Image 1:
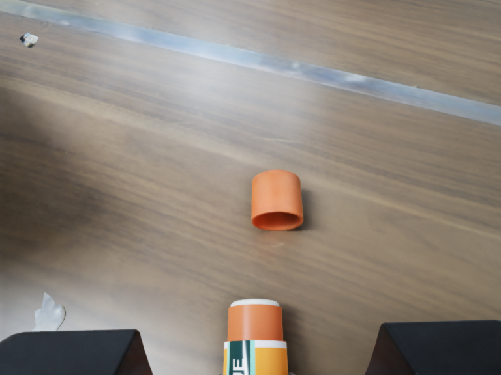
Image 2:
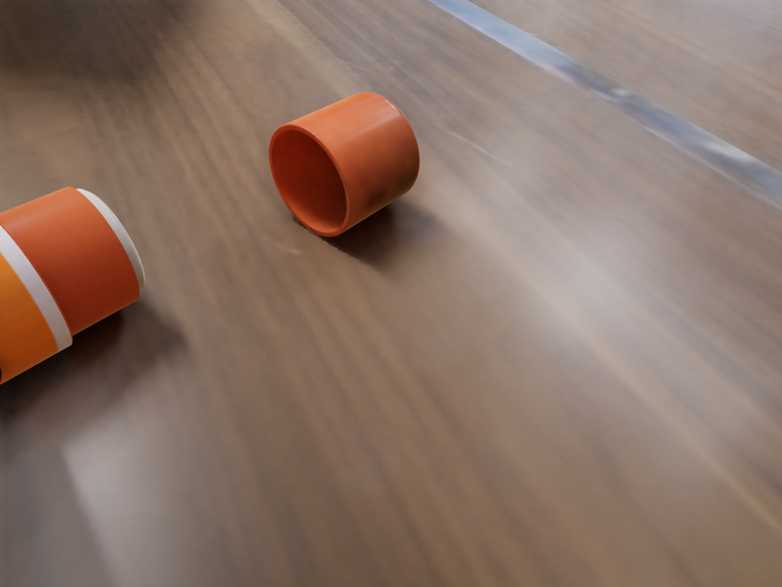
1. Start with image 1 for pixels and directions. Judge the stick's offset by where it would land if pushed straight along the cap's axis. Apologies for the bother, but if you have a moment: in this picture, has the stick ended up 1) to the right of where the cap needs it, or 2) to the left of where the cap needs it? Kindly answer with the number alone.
2
